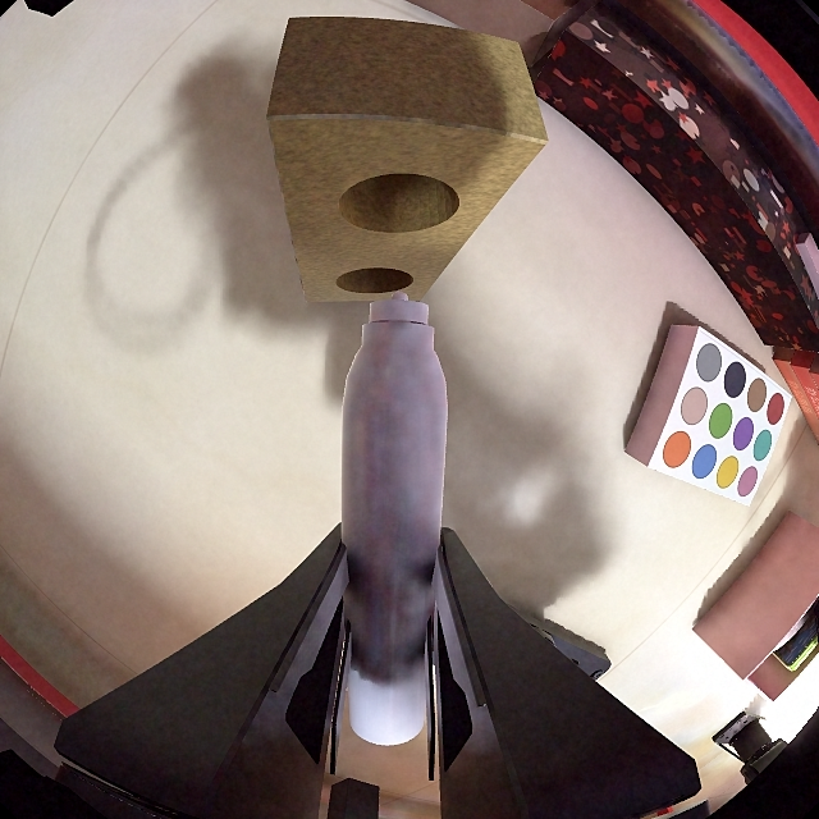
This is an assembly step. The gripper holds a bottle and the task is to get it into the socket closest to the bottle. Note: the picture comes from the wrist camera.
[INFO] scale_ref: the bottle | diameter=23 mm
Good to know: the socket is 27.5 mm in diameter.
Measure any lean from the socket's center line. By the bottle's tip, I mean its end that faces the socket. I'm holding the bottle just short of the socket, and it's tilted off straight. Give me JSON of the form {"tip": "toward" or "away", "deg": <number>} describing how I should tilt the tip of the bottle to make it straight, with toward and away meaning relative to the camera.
{"tip": "away", "deg": 5}
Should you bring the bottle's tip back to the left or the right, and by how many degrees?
The left, 5°
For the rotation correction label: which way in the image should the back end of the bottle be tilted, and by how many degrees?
Right, 5°
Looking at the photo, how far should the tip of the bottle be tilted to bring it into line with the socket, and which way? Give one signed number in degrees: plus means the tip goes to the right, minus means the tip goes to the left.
-5°
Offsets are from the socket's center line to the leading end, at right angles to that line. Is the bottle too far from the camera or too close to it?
Too far from the camera, by 3 mm.
